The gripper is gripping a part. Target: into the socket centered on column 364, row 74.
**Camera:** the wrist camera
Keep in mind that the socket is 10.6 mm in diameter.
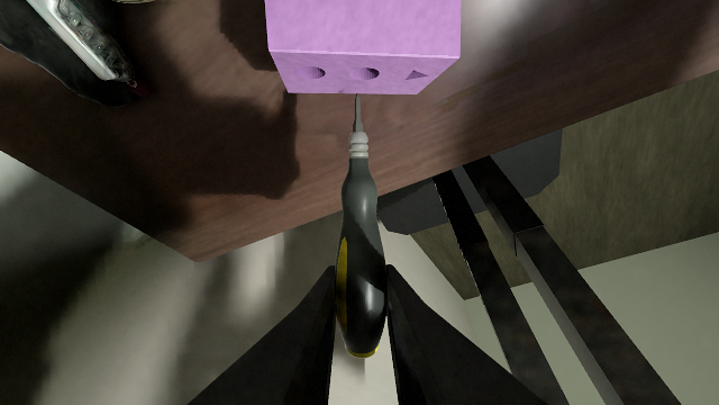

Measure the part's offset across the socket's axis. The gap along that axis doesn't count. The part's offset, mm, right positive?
-2.9 mm
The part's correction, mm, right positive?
2.9 mm
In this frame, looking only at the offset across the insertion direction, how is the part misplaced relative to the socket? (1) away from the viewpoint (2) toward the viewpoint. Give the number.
1
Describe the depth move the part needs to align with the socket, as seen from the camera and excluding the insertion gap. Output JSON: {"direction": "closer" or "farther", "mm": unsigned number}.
{"direction": "closer", "mm": 7.0}
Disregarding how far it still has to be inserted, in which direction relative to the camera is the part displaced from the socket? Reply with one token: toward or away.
away
